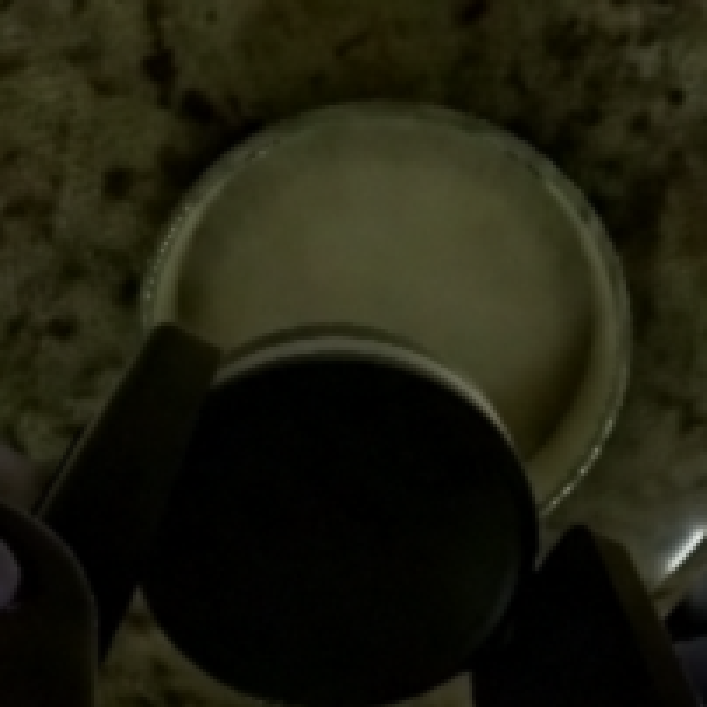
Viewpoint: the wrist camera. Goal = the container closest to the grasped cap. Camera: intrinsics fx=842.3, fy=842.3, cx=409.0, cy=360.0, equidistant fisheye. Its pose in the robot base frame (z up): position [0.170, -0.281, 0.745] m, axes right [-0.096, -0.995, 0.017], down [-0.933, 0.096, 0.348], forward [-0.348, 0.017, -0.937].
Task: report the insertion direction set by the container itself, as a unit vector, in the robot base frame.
[0.00, 0.00, -1.00]
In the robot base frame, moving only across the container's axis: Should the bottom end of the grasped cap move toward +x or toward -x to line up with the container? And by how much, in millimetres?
+x, 3 mm
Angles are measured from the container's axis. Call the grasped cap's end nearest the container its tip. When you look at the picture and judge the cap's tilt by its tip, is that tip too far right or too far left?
The tip is too far left.
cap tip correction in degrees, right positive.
6
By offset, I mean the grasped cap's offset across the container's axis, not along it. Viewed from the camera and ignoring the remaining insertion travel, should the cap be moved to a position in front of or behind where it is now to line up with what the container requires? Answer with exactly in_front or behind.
in_front
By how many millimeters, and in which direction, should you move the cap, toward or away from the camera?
4 mm toward the camera
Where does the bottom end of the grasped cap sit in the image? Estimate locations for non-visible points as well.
(332, 497)
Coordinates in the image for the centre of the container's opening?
(383, 360)
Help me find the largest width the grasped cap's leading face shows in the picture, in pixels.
362 px
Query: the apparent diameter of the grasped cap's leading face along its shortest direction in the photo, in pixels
320 px
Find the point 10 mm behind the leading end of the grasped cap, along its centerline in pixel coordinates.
(335, 544)
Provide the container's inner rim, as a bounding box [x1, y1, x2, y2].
[147, 115, 619, 561]
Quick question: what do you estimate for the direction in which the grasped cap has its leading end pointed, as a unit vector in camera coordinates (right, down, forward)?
[-0.12, -0.32, 0.94]
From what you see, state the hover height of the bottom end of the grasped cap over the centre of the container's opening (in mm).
34 mm
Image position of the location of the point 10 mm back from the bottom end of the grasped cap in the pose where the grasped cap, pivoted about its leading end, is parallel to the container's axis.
(325, 547)
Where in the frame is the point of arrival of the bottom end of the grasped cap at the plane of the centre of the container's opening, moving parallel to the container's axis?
(347, 381)
